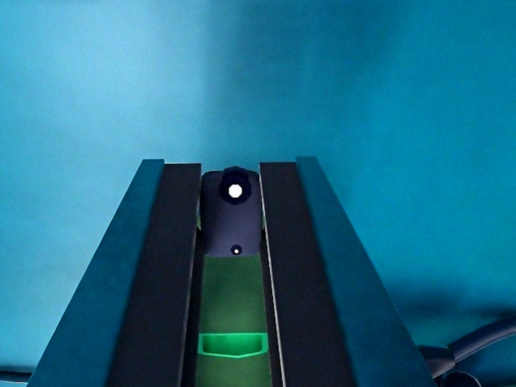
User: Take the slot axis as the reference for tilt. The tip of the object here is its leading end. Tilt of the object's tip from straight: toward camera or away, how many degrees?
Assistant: Toward, 13.4°
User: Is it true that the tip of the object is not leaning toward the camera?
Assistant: No
